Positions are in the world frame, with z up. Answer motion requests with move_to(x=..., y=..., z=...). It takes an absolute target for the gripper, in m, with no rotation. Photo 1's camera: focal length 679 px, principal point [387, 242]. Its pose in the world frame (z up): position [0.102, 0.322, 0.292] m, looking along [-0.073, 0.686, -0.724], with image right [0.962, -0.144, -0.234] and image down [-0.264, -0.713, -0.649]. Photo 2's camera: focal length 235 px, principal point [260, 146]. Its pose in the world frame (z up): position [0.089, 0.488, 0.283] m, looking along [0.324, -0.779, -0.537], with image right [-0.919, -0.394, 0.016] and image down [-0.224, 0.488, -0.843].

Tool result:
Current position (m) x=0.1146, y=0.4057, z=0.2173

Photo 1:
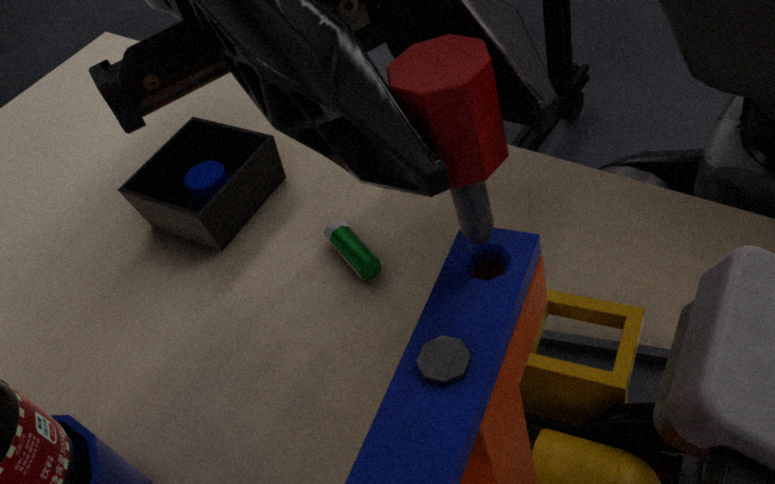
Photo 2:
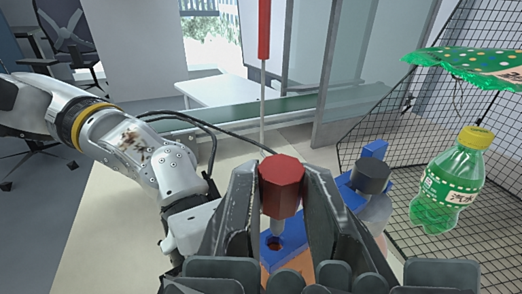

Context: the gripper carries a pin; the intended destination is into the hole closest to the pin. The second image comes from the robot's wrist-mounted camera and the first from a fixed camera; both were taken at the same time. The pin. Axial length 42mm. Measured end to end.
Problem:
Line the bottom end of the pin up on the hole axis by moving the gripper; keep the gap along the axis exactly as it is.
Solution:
move_to(x=0.1148, y=0.4057, z=0.2173)
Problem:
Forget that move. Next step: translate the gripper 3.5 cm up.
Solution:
move_to(x=0.1146, y=0.4057, z=0.2523)
